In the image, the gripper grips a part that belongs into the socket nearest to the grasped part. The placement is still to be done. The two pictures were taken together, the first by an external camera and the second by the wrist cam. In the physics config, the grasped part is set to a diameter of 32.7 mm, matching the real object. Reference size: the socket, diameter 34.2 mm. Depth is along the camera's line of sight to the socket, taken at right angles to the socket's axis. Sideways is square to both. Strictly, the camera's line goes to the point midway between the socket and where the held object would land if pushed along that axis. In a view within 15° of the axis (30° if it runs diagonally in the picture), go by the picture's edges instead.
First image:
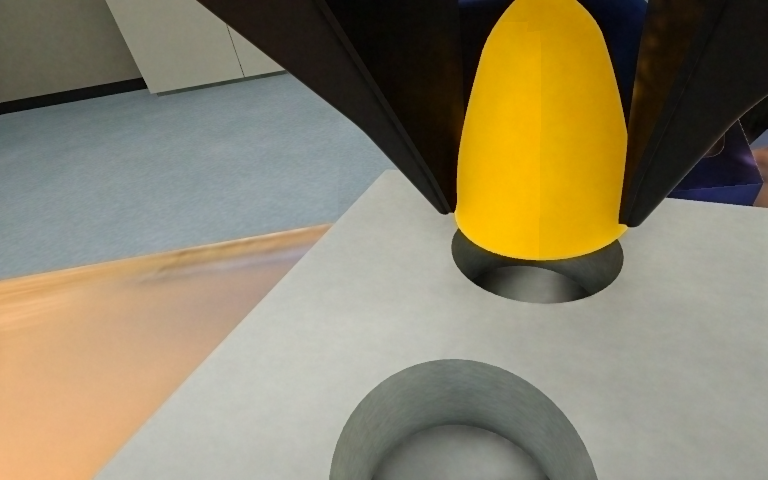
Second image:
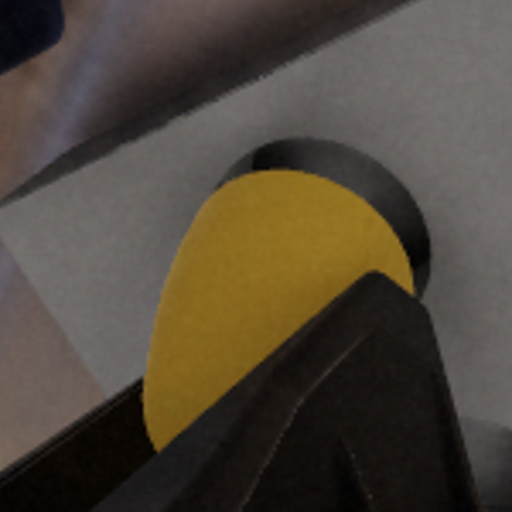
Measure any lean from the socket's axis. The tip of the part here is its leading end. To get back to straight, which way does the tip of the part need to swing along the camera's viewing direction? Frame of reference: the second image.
Away from the camera
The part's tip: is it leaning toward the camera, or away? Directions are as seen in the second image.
toward
